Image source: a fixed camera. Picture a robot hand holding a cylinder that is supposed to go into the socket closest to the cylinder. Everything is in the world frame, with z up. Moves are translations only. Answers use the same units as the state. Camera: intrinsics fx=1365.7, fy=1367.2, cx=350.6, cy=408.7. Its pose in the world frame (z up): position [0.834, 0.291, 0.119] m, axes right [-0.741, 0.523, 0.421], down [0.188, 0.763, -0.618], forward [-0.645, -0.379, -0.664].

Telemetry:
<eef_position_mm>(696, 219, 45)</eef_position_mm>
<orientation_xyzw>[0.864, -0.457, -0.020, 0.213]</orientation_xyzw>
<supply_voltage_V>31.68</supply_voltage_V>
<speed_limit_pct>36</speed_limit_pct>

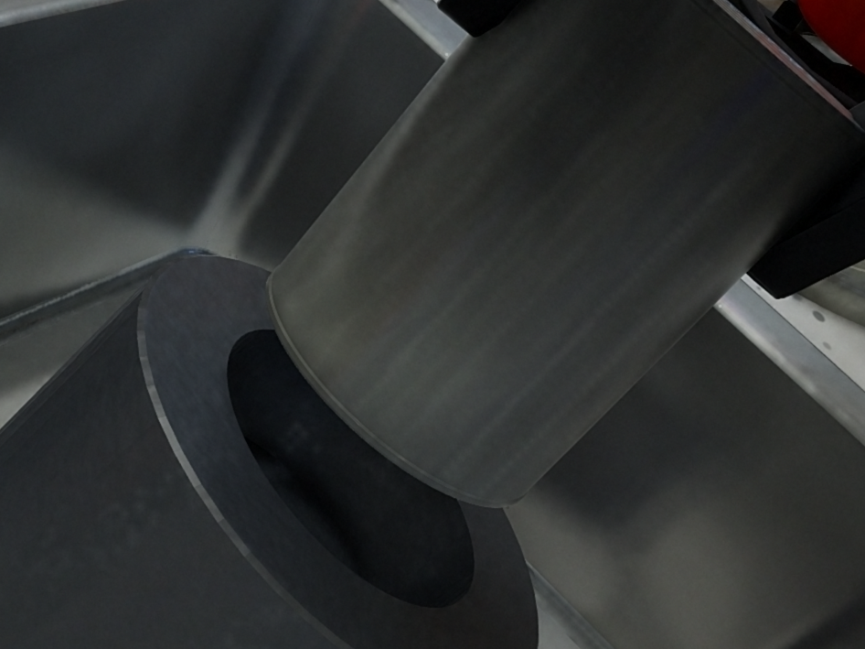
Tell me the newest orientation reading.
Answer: [0.864, -0.457, -0.020, 0.213]
